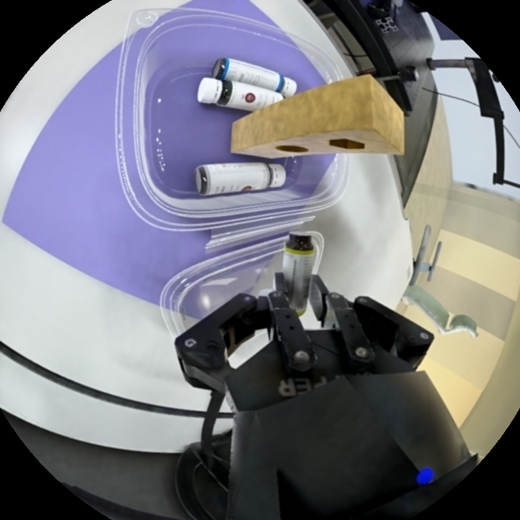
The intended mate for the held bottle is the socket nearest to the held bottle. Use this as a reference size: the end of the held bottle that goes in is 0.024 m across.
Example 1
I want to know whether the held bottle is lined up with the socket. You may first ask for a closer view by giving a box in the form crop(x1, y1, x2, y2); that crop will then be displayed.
crop(180, 110, 420, 350)
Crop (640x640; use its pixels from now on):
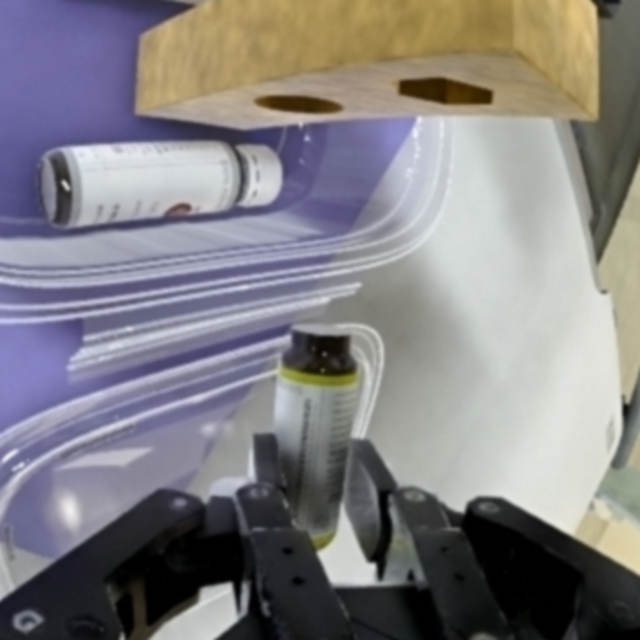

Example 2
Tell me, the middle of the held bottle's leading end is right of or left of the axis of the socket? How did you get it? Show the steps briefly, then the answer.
Leading end at [322, 329], socket at [299, 105]
Gap along the axis ≈ 63.8 mm
Pushed straight in, it lands at [339, 111]
Its miss has a component of 41.0 px right
Scale that way ≈ 3.62 px/mm
Offset = 41.0 / 3.62 = 11.3 mm
Final answer: right

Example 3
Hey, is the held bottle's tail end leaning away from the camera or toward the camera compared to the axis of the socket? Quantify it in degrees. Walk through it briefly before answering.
If it were straight, the held bottle would be seen about 101° from end-on
It's seen about 100° from end-on
Its tail end leans 101 - 100 = 1° toward the camera, so its leading end points away from the camera
Final answer: toward, 1°

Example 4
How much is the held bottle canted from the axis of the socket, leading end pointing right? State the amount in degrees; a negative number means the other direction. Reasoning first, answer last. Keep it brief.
Leading end at [322, 329]
50 mm back along its center line: [306, 484]
If it were straight, that would be at [303, 481]
The difference has a component of 3.1 px right
At about 3.1 px/mm, that's 3.1 / 3.1 = 1.0 mm
Its tail end leans asin(1.0 / 50) = 1° that way, so its leading end points left
Final answer: -1
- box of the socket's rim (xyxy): [253, 94, 344, 113]
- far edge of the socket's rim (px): [300, 113]
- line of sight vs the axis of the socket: 78°
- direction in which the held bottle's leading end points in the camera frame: [0.04, -0.95, -0.30]
